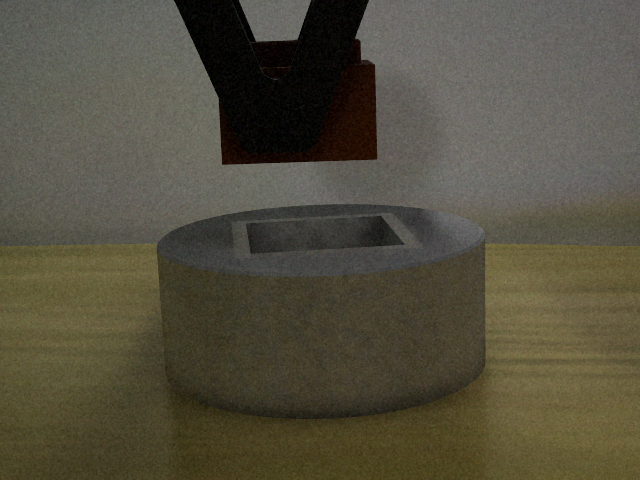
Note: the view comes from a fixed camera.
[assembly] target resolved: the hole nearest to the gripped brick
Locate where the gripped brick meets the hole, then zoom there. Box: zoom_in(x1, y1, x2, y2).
zoom_in(70, 0, 450, 380)
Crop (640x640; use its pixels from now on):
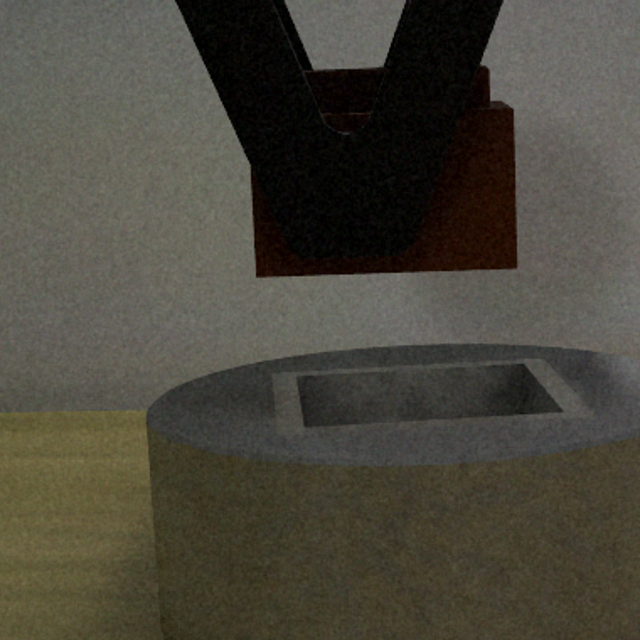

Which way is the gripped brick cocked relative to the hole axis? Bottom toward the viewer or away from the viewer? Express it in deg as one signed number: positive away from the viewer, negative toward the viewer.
-1

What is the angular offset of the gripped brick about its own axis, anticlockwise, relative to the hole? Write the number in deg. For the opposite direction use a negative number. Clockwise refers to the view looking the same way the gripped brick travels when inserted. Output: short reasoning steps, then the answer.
Across its bottom, its midline runs from (266, 261) to (511, 253)
Matched to the hole, that would run from (266, 263) to (510, 252)
So it's rolled about 6° clockwise
Answer: -6

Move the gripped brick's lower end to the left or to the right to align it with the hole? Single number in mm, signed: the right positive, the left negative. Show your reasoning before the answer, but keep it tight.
Bottom at (388, 257), hole at (422, 393)
Gap along the axis ≈ 18.7 mm
Pushed straight in, it lands at (394, 398)
Its miss has a component of 27.5 px to the left
Scale that way ≈ 7.52 px/mm
Offset = 27.5 / 7.52 = 3.7 mm
Answer: 3.7
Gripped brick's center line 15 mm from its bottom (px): (384, 141)
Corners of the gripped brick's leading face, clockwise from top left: (276, 248), (505, 240), (517, 268), (255, 277)
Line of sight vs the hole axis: 78°
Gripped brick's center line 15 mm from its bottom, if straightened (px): (384, 141)
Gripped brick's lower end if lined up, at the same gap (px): (416, 254)
